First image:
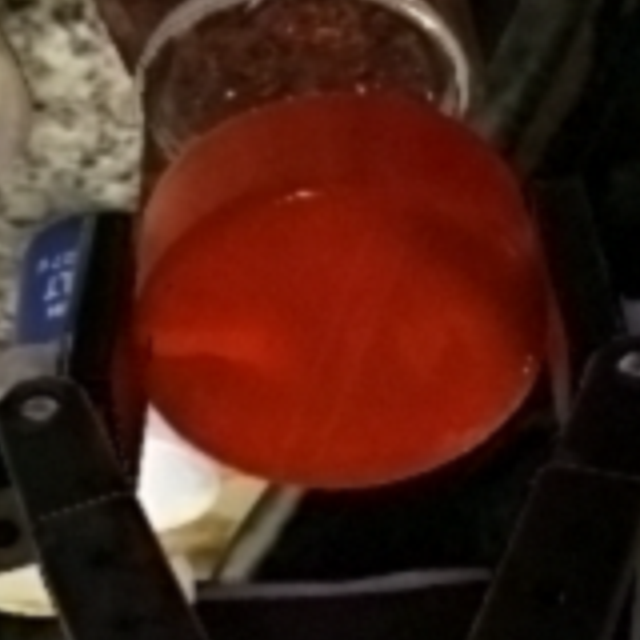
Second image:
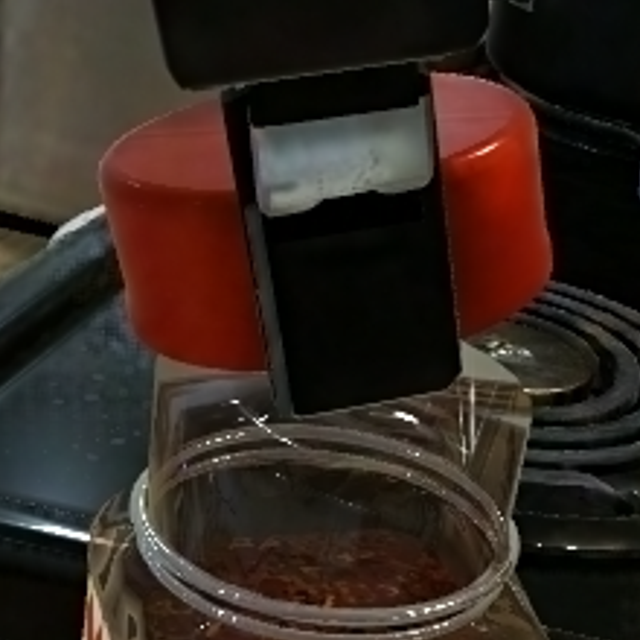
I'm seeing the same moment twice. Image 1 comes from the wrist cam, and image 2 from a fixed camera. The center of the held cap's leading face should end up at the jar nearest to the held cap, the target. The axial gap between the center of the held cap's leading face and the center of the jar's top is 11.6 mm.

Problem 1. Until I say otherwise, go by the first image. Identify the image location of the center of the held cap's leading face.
[334, 254]
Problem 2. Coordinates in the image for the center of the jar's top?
[307, 202]
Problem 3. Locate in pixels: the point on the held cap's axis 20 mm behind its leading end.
[340, 344]
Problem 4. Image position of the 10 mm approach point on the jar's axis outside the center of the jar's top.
[311, 255]
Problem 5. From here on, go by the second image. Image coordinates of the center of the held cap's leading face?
[343, 285]
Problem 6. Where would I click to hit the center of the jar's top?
[348, 377]
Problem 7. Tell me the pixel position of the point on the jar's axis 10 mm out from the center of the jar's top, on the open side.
[359, 308]
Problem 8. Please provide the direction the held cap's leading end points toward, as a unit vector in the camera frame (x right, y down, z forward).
[0.09, 0.89, 0.44]
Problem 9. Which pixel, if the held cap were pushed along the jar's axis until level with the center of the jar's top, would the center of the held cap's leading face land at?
[331, 365]
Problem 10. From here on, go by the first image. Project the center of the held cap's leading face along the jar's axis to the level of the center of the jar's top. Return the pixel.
[329, 192]
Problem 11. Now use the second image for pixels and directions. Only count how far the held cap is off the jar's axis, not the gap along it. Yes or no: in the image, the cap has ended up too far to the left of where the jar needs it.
Yes
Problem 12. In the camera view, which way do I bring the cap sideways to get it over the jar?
To the right
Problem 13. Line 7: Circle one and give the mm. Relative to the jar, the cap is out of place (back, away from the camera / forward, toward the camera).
Back, away from the camera, 3.1 mm
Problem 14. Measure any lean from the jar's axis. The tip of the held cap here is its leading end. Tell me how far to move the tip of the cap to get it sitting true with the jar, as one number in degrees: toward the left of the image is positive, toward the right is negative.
16.1°
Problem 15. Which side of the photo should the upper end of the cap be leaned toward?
The right.
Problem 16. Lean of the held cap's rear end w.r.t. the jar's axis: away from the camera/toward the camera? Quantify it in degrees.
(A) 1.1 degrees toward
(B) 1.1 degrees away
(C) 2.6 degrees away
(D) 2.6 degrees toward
D
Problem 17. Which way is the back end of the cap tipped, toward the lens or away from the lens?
Toward the lens
